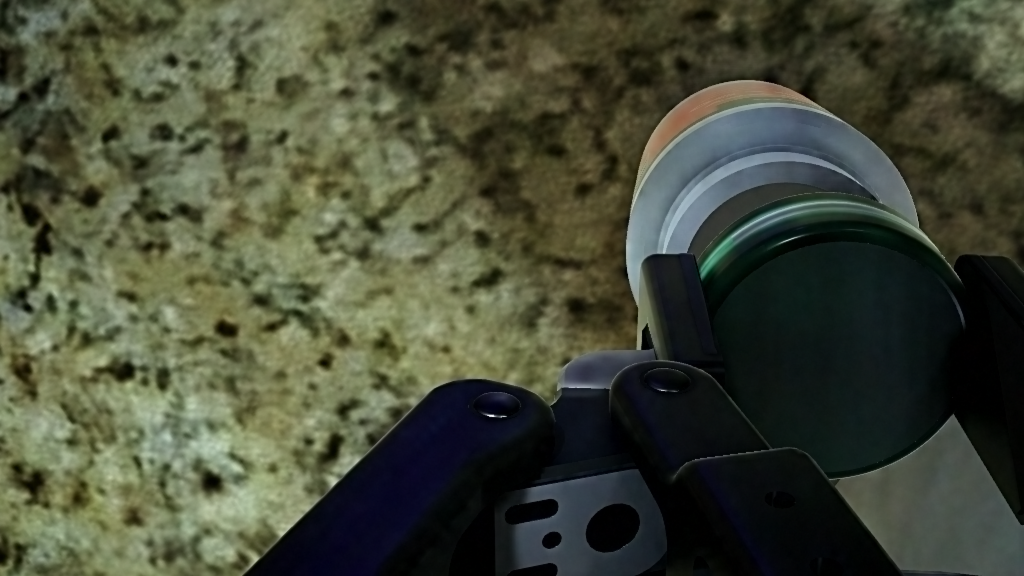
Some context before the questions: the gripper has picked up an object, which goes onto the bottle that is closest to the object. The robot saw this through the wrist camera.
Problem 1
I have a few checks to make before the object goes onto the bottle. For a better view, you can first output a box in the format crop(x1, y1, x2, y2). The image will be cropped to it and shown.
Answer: crop(464, 16, 1024, 576)
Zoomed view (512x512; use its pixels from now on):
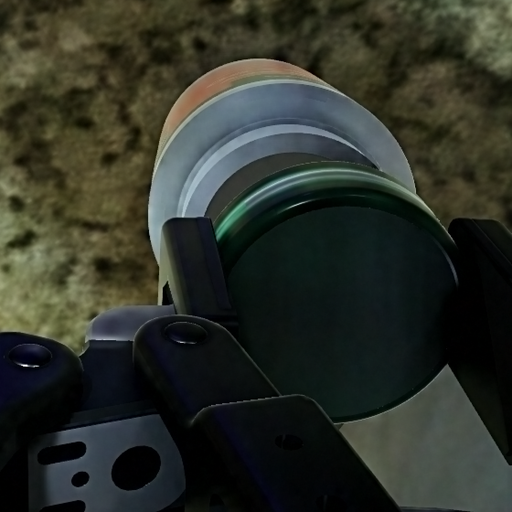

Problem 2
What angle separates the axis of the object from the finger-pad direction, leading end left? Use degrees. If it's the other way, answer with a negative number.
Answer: 0

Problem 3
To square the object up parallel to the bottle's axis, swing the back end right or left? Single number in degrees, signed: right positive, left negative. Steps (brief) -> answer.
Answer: Leading end at (318, 276)
10 mm back along its center line: (331, 304)
If it were straight, that would be at (326, 293)
The difference has a component of 5.2 px right
At about 6.75 px/mm, that's 5.2 / 6.75 = 0.8 mm
Its back end leans asin(0.8 / 10) = 5° that way, so its leading end points left
So: -5

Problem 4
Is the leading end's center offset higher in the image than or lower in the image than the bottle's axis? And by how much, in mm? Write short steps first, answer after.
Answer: Leading end at (318, 276), bottle at (291, 241)
Gap along the axis ≈ 11.5 mm
Pushed straight on, it lands at (310, 259)
Its miss has a component of 17.0 px down in the image
Scale that way ≈ 5.67 px/mm
Offset = 17.0 / 5.67 = 3.0 mm
So: lower, 3.0 mm

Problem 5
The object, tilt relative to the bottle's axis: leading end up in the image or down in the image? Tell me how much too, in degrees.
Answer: up, 10°

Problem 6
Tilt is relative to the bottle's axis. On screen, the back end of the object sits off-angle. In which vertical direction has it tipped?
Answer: Down

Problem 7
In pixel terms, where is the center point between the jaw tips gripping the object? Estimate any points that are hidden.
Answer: (320, 269)

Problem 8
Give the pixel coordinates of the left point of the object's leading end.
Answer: (195, 276)

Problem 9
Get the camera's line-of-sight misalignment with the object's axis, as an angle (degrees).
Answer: 27°

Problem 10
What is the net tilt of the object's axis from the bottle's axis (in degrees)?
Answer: 11°
